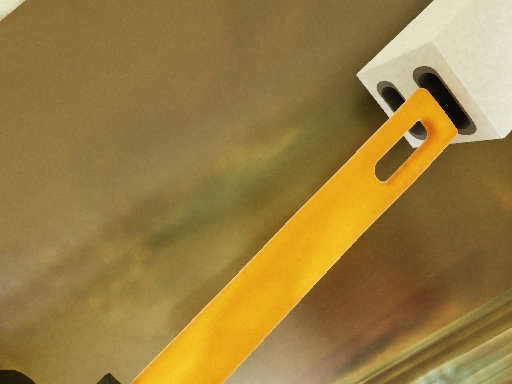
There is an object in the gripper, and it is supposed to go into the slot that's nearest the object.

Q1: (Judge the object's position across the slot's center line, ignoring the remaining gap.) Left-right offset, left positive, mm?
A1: -0.8 mm

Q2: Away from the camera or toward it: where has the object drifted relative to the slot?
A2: Toward it

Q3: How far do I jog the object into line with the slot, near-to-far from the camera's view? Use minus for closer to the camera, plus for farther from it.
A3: +3.3 mm
